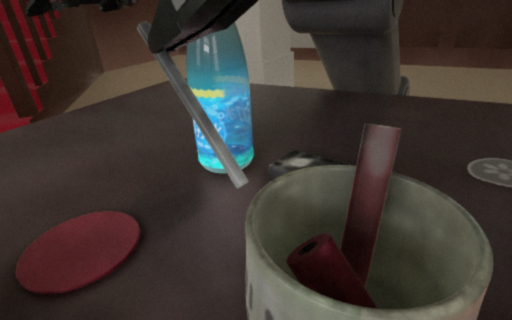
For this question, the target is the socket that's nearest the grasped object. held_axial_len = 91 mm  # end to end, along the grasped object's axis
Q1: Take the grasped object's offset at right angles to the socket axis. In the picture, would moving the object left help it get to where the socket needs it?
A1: No

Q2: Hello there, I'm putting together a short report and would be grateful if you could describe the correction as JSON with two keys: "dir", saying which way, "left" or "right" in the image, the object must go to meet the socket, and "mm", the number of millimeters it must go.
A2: {"dir": "right", "mm": 9.6}

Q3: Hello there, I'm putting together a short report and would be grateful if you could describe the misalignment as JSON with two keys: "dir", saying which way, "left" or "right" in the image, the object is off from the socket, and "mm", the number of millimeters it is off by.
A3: {"dir": "left", "mm": 9.6}
